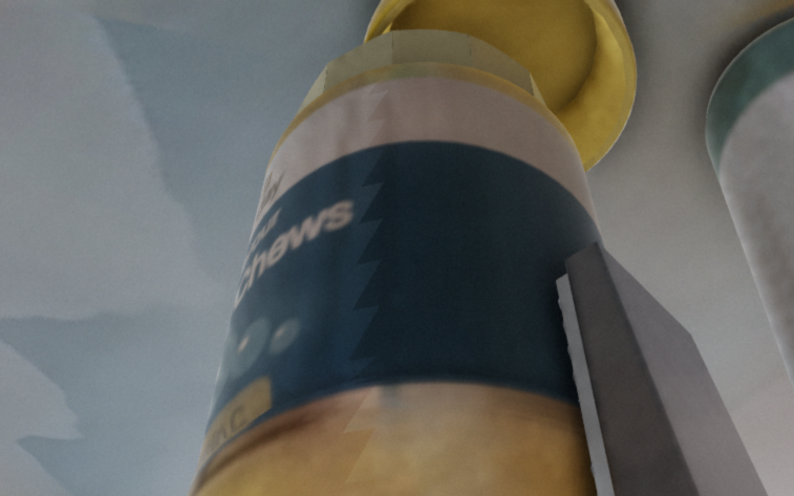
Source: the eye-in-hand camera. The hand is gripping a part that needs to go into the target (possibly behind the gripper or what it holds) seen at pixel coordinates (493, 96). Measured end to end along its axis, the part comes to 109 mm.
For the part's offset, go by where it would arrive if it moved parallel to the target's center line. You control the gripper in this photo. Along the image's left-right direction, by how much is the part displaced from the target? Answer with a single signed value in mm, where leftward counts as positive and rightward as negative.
+14.9 mm

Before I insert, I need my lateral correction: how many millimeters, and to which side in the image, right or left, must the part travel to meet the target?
14.9 mm, right

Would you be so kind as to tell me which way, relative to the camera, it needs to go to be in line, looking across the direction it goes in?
Toward the camera

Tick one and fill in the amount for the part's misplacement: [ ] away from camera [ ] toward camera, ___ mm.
Away from camera, 3.7 mm

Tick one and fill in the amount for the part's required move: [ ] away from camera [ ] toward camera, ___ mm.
Toward camera, 3.7 mm

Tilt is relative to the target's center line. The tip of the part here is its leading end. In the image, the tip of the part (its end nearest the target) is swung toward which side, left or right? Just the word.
left
